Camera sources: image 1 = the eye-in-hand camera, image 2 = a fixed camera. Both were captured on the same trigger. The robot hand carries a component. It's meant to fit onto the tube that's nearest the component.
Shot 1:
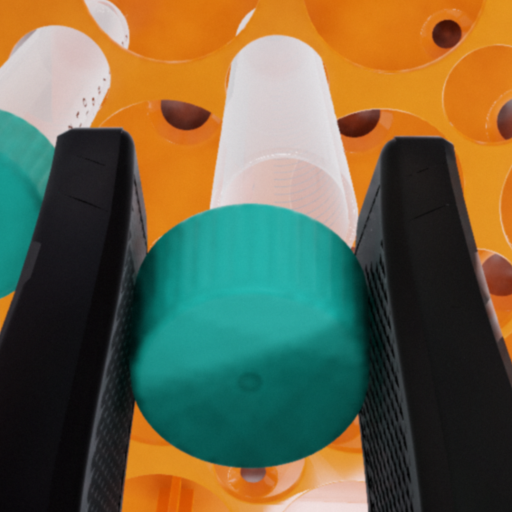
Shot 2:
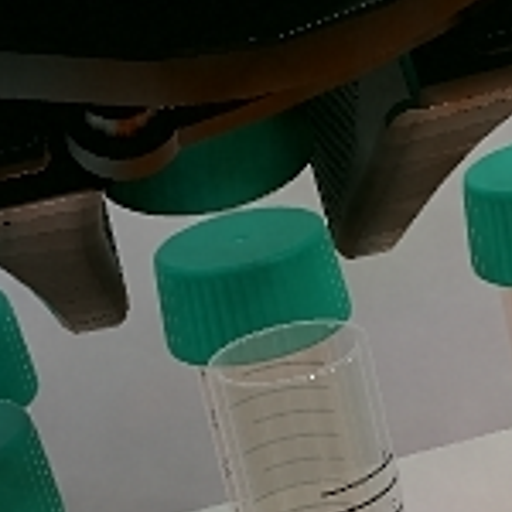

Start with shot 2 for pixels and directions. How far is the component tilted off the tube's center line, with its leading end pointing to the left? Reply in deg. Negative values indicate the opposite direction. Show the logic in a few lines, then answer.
Leading end at (206, 161)
10 mm back along its center line: (187, 69)
If it were straight, that would be at (183, 63)
The difference has a component of 2.4 px to the right
At about 10.58 px/mm, that's 2.4 / 10.58 = 0.2 mm
Its back end leans asin(0.2 / 10) = 1° that way, so its leading end points to the left
Answer: 1
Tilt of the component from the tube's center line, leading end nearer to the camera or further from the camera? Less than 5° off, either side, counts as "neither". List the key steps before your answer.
Leading end at (206, 161)
10 mm back along its center line: (187, 69)
If it were straight, that would be at (183, 63)
The difference has a component of 5.1 px nearer to the camera
At about 2.72 px/mm, that's 5.1 / 2.72 = 1.9 mm
Its back end leans asin(1.9 / 10) = 11° that way, so its leading end points further from the camera
Answer: further
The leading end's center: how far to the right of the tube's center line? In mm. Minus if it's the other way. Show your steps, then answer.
Leading end at (206, 161), tube at (287, 352)
Gap along the axis ≈ 21.1 mm
Pushed straight on, it lands at (254, 359)
Its miss has a component of 33.9 px to the left
Scale that way ≈ 10.03 px/mm
Offset = 33.9 / 10.03 = 3.4 mm
Answer: -3.4
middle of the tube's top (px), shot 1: (283, 219)
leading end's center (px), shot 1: (251, 301)
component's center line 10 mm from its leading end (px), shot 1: (249, 374)
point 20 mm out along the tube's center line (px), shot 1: (287, 299)
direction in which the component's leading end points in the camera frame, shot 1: [0.00, -0.48, 0.88]
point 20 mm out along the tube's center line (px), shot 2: (243, 165)
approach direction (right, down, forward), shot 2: [0.17, 0.90, 0.40]
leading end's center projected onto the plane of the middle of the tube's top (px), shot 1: (253, 215)
